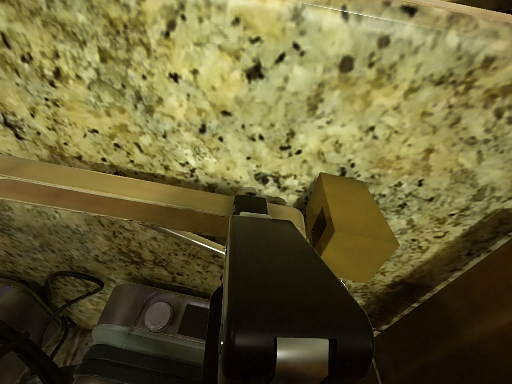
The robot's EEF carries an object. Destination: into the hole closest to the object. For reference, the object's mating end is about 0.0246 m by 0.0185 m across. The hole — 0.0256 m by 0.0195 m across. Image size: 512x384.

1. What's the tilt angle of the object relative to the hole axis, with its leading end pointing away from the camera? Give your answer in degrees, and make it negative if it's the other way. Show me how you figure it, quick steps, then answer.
If it were straight, the object would be seen about 76° from end-on
It's seen about 73° from end-on
Its back end leans 76 - 73 = 3° towards the camera, so its leading end points away from the camera
Final answer: 3
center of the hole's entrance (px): [318, 228]
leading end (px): [303, 230]
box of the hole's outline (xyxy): [311, 205, 326, 251]
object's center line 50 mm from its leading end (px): [234, 218]
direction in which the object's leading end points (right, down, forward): [0.98, 0.18, 0.04]
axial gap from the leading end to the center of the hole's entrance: 8.7 mm
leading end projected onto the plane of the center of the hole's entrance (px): [315, 233]
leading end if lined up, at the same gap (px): [305, 225]
